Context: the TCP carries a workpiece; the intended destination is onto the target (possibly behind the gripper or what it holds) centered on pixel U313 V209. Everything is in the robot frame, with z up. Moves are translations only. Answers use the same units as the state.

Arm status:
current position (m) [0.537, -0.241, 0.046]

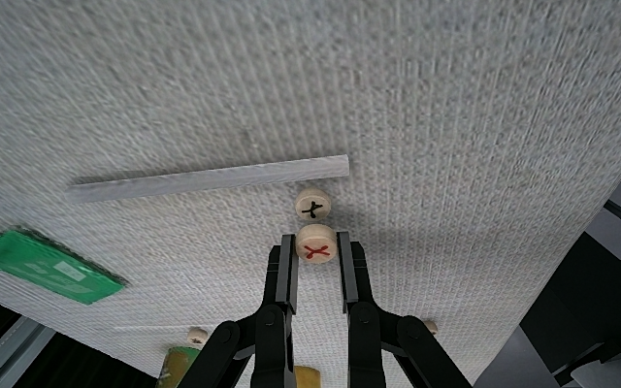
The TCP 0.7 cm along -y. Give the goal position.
[0.537, -0.248, 0.046]

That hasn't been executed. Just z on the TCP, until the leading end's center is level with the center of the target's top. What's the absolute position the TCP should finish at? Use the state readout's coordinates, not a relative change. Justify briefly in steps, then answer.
Now at [0.537, -0.241, 0.046]
Move by [0.000, 0.000, -0.024]
x: 0.537 + 0.000 = 0.537
y: -0.241 + 0.000 = -0.241
z: 0.046 - 0.024 = 0.022
Final answer: [0.537, -0.241, 0.022]
